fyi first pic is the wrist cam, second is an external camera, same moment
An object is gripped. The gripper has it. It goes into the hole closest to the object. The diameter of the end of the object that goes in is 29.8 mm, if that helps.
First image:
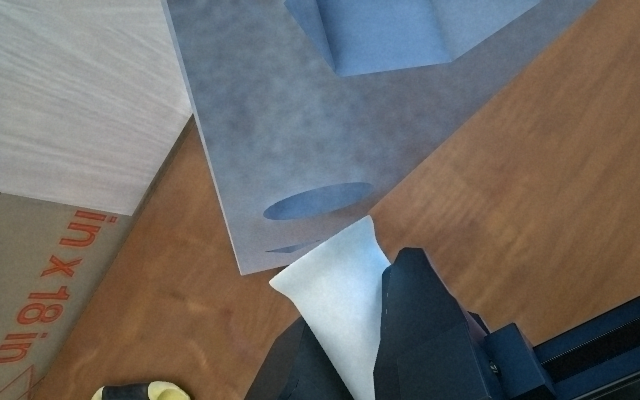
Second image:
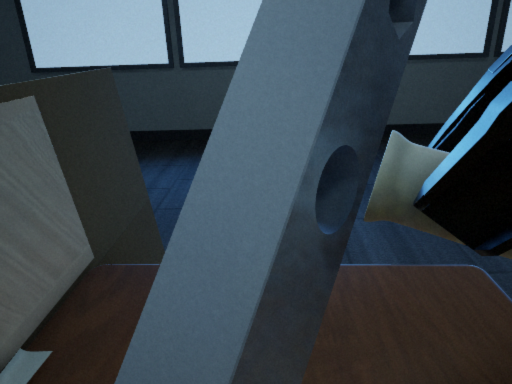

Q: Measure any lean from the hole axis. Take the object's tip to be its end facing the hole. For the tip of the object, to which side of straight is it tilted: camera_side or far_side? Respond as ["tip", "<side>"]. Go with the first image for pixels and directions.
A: ["tip", "camera_side"]
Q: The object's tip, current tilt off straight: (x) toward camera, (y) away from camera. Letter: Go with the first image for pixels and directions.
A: x
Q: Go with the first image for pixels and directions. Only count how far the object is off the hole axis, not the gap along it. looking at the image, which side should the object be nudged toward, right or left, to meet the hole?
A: right
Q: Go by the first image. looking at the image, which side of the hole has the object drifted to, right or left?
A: left
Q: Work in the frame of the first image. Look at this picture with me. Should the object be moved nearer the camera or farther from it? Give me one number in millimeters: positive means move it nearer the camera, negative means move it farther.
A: -7.1 mm
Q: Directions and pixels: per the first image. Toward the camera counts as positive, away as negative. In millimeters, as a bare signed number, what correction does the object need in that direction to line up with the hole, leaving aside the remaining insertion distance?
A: -7.1
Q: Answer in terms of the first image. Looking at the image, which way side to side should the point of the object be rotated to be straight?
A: Right
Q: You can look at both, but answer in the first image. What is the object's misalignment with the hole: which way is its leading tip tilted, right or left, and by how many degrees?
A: Left, 20 degrees
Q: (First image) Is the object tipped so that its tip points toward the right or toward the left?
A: Its tip points toward the left.
